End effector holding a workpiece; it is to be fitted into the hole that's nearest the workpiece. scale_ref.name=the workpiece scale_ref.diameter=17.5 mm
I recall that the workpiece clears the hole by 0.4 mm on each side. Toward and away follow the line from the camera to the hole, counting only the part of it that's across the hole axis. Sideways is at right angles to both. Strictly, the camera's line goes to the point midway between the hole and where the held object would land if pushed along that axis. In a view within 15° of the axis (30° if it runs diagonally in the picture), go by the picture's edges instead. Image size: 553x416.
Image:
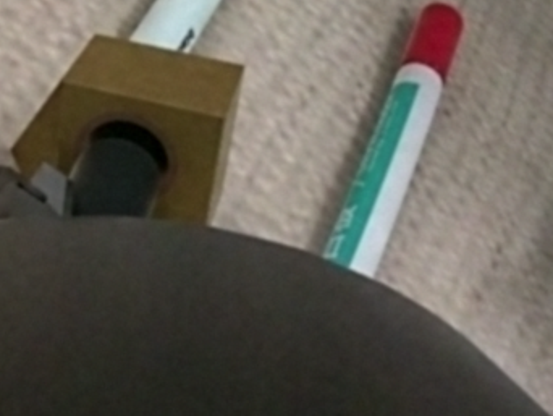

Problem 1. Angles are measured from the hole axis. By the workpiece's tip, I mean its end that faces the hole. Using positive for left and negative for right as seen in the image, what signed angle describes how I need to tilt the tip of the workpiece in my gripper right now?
-3°
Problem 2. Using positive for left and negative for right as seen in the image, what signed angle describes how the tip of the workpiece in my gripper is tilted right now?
3°
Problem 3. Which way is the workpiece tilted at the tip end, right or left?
Left
